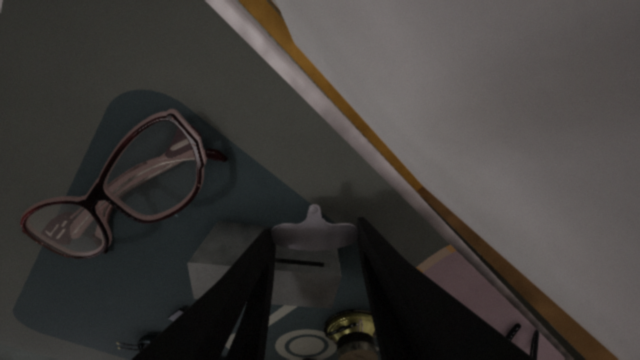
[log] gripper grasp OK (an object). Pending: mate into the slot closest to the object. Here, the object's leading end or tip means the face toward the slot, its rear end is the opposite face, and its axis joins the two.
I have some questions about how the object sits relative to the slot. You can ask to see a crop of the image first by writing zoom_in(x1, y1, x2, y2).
zoom_in(220, 130, 430, 340)
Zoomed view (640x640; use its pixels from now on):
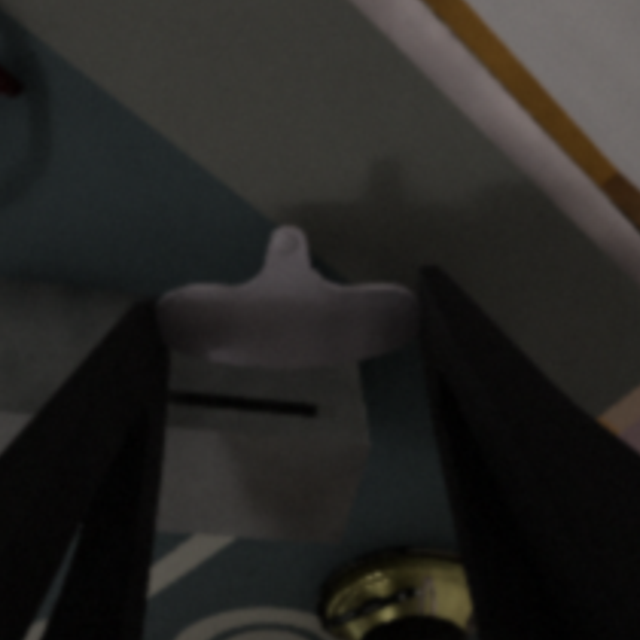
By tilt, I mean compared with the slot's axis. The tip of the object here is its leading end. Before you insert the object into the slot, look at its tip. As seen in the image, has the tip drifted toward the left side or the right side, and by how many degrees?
The right side, 9 degrees
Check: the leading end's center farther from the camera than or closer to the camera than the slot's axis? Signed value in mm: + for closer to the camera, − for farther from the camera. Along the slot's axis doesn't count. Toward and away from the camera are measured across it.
8
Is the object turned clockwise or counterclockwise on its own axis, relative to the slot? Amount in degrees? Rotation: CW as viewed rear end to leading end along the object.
0 deg
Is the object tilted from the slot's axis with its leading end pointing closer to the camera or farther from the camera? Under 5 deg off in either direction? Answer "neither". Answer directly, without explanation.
neither
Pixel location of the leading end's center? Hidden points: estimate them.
[287, 365]
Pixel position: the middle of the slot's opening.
[203, 400]
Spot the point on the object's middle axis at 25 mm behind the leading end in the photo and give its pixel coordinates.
[287, 241]
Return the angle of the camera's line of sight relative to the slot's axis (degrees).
41 deg
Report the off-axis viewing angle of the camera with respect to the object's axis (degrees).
44 deg
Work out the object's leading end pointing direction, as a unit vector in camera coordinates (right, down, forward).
[-0.02, 0.90, 0.43]
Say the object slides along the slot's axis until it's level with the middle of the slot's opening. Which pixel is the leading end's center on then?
[270, 446]
